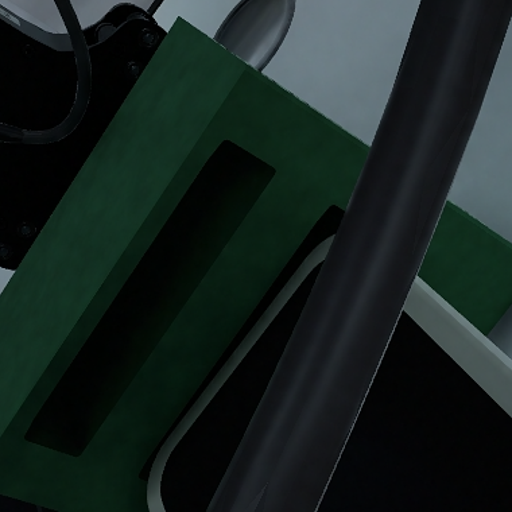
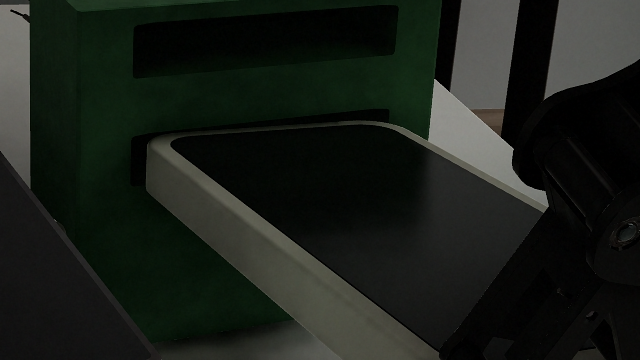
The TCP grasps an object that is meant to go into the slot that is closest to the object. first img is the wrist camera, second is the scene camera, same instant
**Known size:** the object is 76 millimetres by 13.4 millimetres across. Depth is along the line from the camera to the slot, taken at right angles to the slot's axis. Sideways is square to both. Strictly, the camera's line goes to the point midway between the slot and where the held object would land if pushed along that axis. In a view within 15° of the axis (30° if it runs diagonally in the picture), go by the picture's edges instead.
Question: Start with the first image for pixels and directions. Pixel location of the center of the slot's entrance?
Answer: (253, 356)
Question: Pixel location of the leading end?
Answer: (255, 360)
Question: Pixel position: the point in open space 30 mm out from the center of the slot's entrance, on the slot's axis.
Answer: (311, 437)
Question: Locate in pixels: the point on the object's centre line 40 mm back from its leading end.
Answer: (323, 470)
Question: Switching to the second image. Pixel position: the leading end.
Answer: (264, 148)
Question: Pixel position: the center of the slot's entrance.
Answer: (264, 145)
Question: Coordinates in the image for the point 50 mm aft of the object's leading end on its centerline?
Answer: (347, 204)
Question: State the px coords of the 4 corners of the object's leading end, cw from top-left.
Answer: (156, 132), (367, 118), (364, 162), (154, 179)
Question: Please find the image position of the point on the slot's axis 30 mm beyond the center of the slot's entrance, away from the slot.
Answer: (311, 187)
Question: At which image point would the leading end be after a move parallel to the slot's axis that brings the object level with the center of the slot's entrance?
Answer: (262, 146)
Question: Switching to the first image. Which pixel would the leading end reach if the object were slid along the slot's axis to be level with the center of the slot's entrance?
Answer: (253, 358)
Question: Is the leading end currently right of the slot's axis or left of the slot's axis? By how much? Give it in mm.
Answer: left, 0.3 mm
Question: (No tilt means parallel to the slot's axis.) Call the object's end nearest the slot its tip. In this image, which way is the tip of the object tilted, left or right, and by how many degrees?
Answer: Right, 2 degrees
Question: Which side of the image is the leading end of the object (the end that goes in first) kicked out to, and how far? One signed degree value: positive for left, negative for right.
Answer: -2°
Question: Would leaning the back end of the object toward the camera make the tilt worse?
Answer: Yes
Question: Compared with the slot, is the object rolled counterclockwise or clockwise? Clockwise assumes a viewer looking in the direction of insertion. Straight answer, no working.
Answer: clockwise
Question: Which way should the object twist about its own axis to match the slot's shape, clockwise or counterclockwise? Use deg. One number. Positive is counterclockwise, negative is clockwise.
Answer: 2
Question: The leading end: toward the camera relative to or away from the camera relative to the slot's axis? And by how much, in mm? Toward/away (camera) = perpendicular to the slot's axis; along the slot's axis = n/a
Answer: away, 0.5 mm
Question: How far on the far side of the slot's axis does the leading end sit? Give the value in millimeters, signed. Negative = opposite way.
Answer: 0.5
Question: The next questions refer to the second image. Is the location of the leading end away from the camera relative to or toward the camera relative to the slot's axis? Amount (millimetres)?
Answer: toward, 0.1 mm
